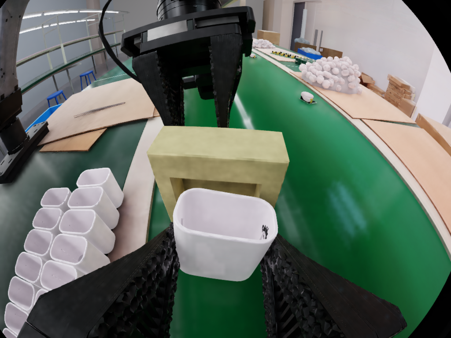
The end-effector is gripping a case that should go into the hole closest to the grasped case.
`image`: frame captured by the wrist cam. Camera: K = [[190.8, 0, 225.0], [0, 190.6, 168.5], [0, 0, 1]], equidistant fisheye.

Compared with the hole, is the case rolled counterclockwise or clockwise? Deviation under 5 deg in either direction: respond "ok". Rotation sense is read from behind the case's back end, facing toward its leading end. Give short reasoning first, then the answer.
Across its leading end, its midline runs from x=190, y=214 to x=254, y=224
Matched to the hole, that would run from x=190, y=217 to x=255, y=222
So it's rolled about 8° clockwise
Answer: Clockwise
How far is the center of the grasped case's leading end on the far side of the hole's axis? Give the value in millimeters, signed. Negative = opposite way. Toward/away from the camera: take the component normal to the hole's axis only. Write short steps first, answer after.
Leading end at x=222, y=220, hole at x=215, y=206
Gap along the axis ≈ 7.9 mm
Pushed straight in, it lands at x=224, y=208
Its miss has a component of 0.7 px farther from the camera
Scale that way ≈ 0.99 px/mm
Offset = 0.7 / 0.99 = 0.7 mm
Answer: +0.7
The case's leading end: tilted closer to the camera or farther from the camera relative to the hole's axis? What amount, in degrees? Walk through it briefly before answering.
If it were straight, the case would be seen about 59° from end-on
It's seen about 50° from end-on
Its back end leans 59 - 50 = 9° closer to the camera, so its leading end points farther from the camera
Answer: 9 deg farther
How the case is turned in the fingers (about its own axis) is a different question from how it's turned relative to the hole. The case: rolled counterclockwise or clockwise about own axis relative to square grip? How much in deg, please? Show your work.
Across its leading end, its midline runs from x=190, y=214 to x=254, y=224
Square in the fingers, that would run from x=190, y=217 to x=255, y=222
So it's rolled about 7° clockwise
Answer: 7 deg clockwise
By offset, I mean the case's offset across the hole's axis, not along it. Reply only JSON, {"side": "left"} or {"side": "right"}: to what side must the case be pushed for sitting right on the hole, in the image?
{"side": "left"}
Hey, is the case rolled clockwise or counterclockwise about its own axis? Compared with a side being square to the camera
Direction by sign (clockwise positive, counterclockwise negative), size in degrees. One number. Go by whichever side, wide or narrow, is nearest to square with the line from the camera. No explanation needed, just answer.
+5
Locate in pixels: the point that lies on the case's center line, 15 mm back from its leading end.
x=220, y=242
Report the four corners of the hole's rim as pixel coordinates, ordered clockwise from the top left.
x=169, y=177, x=262, y=184, x=251, y=228, x=182, y=222
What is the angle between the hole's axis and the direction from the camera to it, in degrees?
55
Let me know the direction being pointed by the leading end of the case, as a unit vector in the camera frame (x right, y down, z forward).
[0.07, -0.56, 0.83]
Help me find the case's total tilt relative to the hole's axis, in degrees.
9
